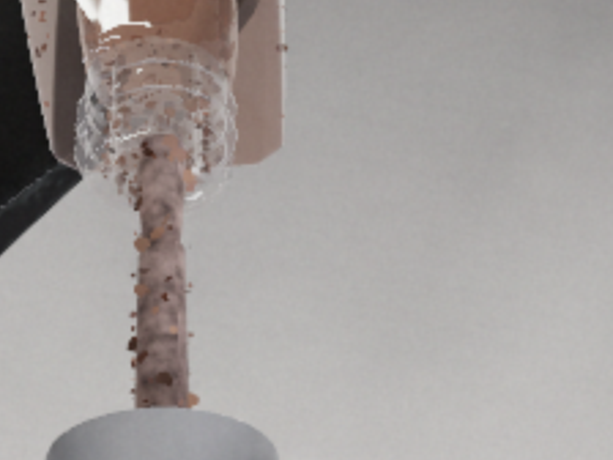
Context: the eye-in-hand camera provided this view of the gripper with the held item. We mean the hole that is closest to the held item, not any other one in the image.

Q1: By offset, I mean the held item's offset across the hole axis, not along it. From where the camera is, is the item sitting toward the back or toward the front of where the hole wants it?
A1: front
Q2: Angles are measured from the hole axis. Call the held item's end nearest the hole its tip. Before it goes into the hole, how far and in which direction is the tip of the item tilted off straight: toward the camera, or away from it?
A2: 4° toward the camera
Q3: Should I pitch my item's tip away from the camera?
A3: Yes.
